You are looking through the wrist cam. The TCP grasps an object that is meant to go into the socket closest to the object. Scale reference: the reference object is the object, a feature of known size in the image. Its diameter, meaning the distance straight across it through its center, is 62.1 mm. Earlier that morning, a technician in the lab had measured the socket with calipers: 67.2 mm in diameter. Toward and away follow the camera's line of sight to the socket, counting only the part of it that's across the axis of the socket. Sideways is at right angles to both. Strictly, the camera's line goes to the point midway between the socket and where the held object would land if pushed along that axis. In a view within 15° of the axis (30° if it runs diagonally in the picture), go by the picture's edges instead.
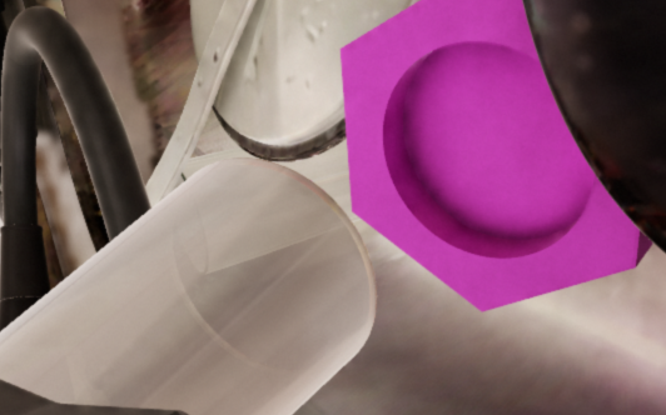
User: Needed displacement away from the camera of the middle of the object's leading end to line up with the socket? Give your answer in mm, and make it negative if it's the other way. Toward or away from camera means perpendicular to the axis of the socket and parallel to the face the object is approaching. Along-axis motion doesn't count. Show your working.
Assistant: Leading end at (268, 271), socket at (482, 155)
Gap along the axis ≈ 77.6 mm
Pushed straight in, it lands at (411, 157)
Its miss has a component of 55.7 px further from the camera
Scale that way ≈ 2.8 px/mm
Offset = 55.7 / 2.8 = 19.9 mm
=> -19.9
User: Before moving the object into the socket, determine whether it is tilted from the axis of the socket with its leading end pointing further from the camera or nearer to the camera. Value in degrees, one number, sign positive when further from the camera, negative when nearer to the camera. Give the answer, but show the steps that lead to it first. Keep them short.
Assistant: Leading end at (268, 271)
50 mm back along its center line: (156, 370)
If it were straight, that would be at (142, 372)
The difference has a component of 11.3 px nearer to the camera
At about 2.53 px/mm, that's 11.3 / 2.53 = 4.5 mm
Its rear end leans asin(4.5 / 50) = 5° that way, so its leading end points further from the camera
=> 5
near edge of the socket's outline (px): (566, 87)
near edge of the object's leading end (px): (342, 205)
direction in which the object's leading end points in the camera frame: [0.48, -0.51, 0.71]
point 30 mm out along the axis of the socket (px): (435, 197)
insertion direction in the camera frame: [0.56, -0.52, 0.65]
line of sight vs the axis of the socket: 33 degrees
